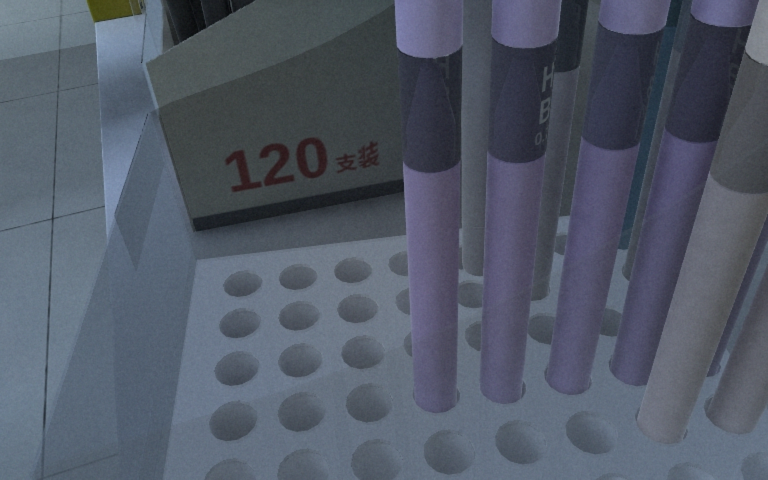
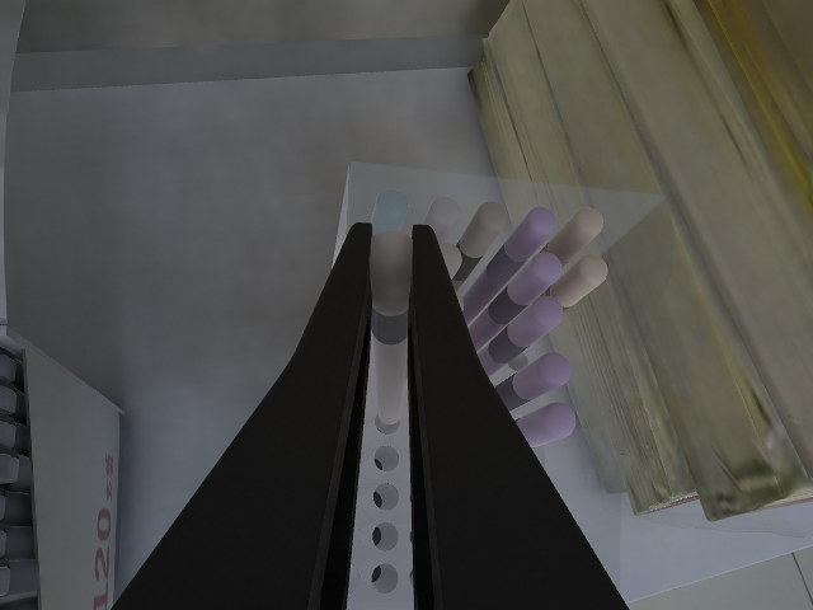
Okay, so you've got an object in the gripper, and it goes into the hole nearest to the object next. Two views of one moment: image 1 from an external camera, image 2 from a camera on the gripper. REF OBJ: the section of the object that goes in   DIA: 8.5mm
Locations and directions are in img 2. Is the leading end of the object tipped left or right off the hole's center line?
right
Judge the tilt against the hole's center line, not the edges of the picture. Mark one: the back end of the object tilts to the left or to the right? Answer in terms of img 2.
left
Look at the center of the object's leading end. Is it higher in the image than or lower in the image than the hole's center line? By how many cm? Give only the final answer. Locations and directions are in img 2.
higher, 0.16 cm
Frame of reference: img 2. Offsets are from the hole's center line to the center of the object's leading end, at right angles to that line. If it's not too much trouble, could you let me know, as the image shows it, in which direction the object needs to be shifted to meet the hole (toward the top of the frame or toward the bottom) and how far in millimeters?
Toward the bottom of the frame, 1.6 mm
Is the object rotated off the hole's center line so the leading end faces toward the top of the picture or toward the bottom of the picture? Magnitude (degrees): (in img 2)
down, 1°
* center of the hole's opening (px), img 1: (473, 293)
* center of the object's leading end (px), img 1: (480, 268)
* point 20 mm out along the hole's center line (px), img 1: (475, 227)
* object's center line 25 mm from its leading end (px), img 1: (482, 169)
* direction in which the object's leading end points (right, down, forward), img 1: [0.06, 0.86, 0.50]
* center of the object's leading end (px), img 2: (389, 414)
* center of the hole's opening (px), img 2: (387, 421)
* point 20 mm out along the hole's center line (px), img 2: (395, 412)
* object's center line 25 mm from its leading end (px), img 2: (390, 399)
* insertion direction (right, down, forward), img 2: [-0.18, 0.35, 0.92]
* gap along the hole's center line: 0.74 cm
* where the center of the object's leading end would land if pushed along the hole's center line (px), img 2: (386, 417)
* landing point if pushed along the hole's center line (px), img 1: (479, 292)
